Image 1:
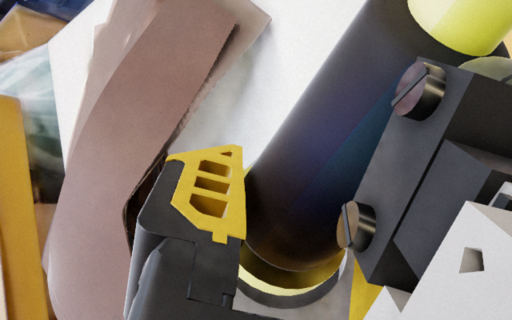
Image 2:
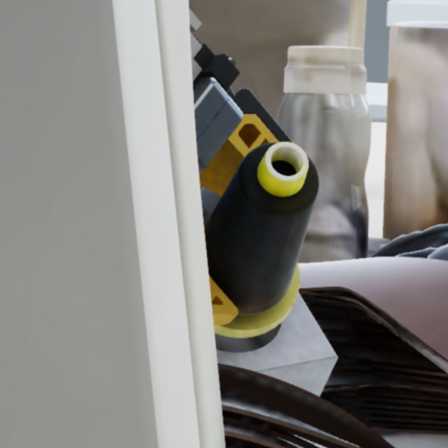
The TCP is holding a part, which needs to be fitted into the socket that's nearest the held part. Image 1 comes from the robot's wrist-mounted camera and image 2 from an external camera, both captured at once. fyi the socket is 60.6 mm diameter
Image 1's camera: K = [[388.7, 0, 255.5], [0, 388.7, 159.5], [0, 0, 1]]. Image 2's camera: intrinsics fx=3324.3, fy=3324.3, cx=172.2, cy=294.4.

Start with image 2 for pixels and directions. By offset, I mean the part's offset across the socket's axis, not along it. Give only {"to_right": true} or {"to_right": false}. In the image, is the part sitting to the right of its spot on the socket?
{"to_right": true}

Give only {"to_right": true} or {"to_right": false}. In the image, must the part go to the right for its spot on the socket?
{"to_right": false}

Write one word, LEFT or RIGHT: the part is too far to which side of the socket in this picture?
RIGHT

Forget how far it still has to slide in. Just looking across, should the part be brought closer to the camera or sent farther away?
closer

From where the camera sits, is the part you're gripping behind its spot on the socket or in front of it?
Behind

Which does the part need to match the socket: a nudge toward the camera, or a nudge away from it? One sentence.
It needs a nudge toward the camera.

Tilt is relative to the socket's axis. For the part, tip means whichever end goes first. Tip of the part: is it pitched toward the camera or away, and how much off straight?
Away, 20°
